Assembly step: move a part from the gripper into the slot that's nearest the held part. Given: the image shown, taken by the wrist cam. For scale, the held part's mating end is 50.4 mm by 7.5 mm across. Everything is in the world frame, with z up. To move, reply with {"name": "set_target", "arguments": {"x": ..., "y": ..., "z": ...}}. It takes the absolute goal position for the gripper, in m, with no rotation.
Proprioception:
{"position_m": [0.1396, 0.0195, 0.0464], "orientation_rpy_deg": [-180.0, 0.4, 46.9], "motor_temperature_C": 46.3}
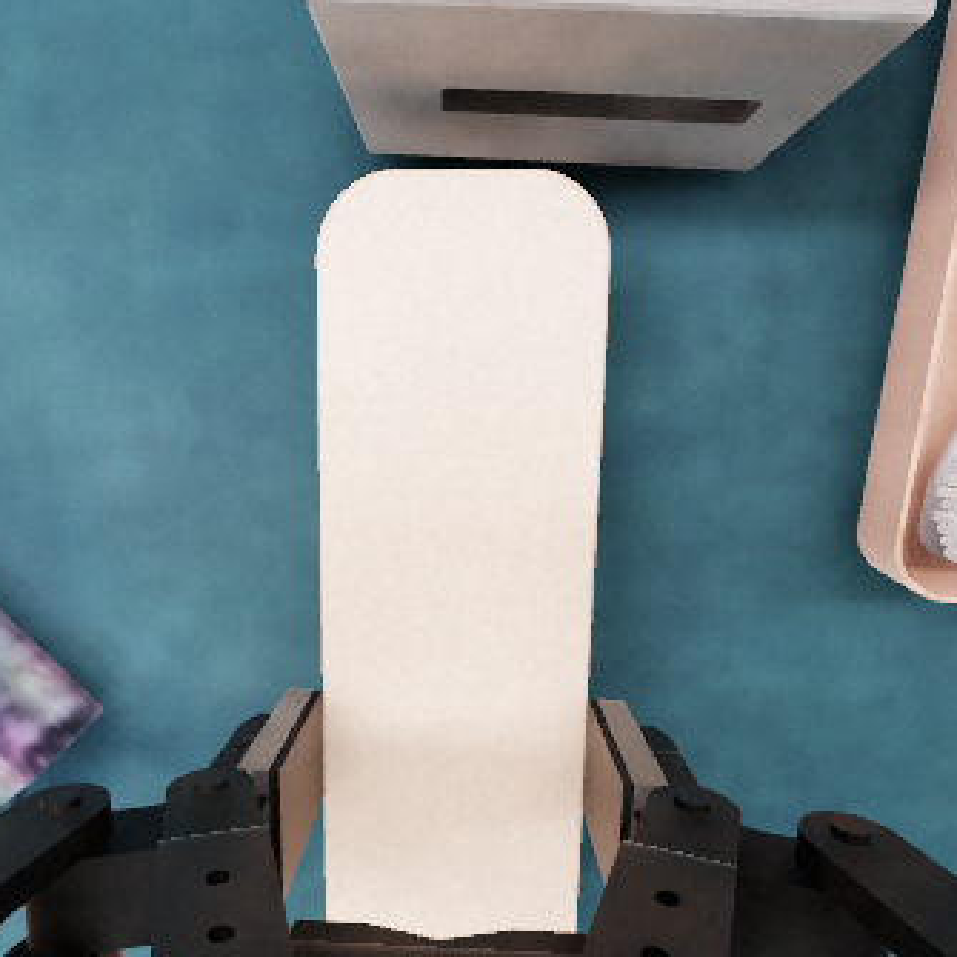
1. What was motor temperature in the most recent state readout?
46.3 C
